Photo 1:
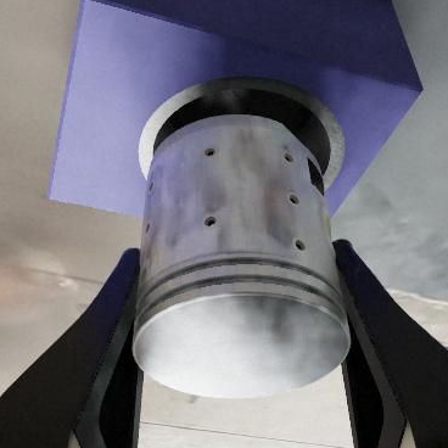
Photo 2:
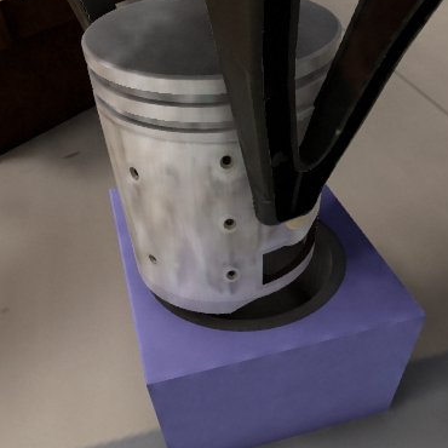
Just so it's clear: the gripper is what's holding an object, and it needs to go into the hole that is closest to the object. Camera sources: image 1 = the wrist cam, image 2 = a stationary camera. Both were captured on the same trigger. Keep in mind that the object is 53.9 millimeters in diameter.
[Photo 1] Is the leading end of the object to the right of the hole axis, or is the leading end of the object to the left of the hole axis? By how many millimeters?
2.6 mm left
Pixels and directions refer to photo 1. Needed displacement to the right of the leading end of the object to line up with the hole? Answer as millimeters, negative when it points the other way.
2.6
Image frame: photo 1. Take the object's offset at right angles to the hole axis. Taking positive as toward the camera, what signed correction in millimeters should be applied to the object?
+5.6 mm
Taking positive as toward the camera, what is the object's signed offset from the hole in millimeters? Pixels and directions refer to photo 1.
-5.6 mm
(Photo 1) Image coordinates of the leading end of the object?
[234, 180]
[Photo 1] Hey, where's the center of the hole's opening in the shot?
[241, 158]
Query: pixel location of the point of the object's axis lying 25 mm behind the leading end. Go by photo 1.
[237, 244]
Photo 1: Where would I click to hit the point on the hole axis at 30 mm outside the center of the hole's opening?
[244, 235]
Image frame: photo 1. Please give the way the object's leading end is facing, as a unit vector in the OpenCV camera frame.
[-0.03, -0.74, 0.68]
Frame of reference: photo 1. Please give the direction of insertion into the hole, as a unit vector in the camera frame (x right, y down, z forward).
[-0.02, -0.74, 0.67]
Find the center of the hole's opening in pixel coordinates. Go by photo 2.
[244, 256]
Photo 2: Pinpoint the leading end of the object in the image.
[224, 250]
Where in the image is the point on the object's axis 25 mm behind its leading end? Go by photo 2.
[220, 175]
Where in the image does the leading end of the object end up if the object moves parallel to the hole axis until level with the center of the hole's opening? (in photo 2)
[225, 259]
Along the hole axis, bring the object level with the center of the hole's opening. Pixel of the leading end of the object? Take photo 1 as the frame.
[233, 171]
